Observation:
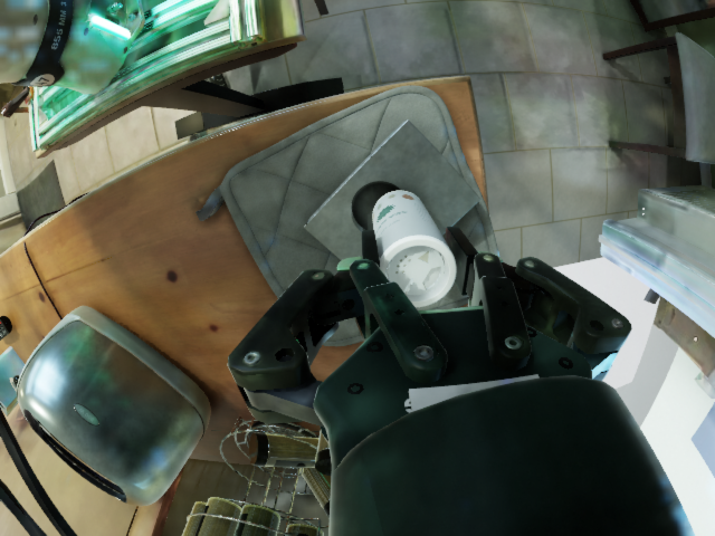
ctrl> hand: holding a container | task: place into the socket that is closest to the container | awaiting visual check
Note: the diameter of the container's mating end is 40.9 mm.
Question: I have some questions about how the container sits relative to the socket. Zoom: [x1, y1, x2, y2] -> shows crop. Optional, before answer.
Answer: [310, 140, 480, 310]
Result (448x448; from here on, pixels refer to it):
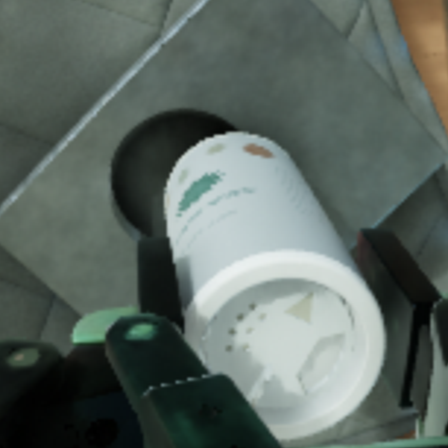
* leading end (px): (235, 200)
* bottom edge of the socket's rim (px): (183, 258)
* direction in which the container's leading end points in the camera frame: [0.02, -0.49, 0.87]
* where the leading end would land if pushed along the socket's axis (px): (234, 197)
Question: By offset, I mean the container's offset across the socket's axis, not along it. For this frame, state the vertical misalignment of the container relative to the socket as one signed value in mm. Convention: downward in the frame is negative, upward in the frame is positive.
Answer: -3.4 mm
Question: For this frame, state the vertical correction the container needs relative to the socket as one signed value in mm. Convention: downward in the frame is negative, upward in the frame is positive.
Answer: +3.4 mm
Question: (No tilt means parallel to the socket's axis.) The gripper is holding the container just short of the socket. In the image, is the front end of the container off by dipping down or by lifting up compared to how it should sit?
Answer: up
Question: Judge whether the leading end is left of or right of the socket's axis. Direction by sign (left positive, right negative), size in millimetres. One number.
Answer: -14.6
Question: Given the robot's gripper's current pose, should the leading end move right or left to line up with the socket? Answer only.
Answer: left
